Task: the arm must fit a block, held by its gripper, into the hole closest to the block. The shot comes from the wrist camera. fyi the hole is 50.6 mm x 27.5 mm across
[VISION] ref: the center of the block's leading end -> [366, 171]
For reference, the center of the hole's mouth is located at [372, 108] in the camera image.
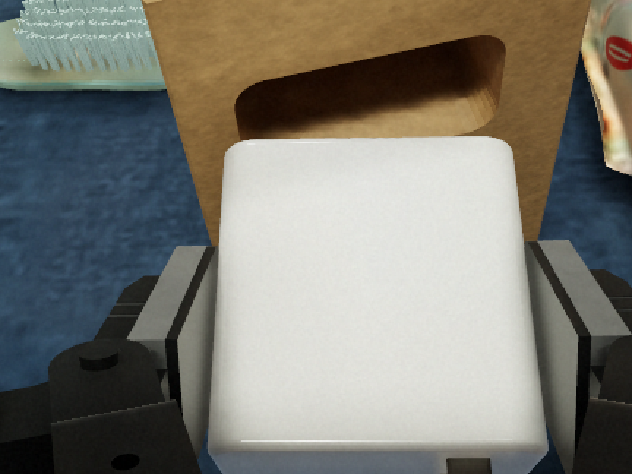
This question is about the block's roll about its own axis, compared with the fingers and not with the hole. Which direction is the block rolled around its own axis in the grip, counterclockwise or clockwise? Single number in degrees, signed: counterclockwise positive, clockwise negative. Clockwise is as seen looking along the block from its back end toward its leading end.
-1.1

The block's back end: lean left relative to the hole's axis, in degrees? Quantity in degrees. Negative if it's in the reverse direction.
14.6

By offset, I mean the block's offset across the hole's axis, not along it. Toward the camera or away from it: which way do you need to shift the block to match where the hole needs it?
Toward

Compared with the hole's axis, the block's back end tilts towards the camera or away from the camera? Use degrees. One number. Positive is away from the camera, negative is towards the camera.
6.9

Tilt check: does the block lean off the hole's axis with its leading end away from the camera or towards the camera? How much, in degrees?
6.9° towards
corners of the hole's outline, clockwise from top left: [229, 87], [509, 28], [496, 126], [248, 180]
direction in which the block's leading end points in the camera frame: [0.01, -0.86, 0.50]
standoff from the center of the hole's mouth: 11.8 mm
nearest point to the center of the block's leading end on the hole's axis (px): [389, 156]
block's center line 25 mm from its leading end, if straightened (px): [405, 290]
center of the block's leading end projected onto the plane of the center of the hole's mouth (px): [351, 122]
